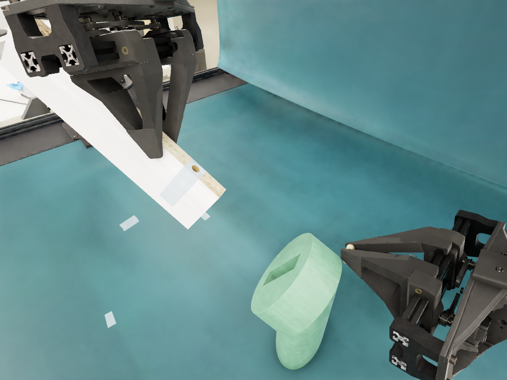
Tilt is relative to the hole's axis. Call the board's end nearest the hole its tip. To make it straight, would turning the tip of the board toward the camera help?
Yes

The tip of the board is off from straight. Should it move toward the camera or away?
toward

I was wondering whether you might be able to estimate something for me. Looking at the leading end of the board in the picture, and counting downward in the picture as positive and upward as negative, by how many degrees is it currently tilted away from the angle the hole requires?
+3°

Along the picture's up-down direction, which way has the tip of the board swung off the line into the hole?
Downward

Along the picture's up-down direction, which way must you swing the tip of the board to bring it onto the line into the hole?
Upward
